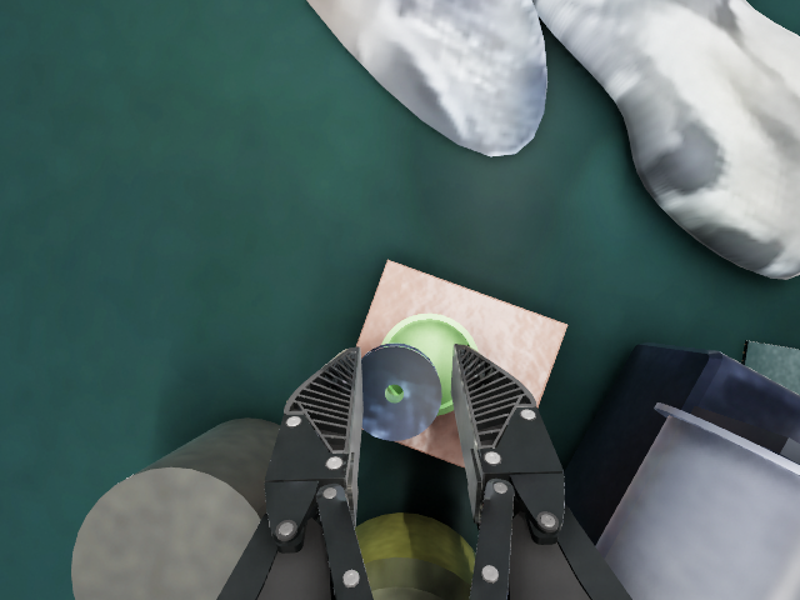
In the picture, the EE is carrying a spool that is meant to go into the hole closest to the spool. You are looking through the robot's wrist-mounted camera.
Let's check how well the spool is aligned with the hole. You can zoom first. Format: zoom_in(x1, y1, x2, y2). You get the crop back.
zoom_in(300, 260, 540, 500)
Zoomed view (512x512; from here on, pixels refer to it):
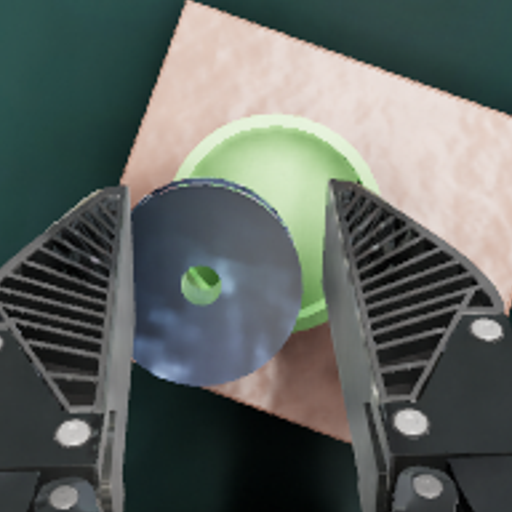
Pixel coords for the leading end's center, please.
(203, 270)
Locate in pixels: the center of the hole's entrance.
(274, 223)
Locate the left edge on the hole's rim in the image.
(176, 223)
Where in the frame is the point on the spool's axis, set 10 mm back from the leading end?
(202, 280)
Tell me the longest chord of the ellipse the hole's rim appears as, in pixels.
196 px
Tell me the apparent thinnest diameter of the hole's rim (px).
193 px
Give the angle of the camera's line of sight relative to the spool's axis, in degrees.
11.8 degrees
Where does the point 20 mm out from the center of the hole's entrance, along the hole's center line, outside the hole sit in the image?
(276, 235)
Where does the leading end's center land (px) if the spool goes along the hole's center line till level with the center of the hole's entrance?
(205, 264)
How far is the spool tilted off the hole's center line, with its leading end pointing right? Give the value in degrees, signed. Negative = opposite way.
-1.0
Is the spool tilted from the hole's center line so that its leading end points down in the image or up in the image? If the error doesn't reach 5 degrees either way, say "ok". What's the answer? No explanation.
ok
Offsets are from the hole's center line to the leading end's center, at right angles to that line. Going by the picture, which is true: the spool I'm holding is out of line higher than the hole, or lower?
lower
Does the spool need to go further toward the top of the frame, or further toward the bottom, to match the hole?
Further toward the top
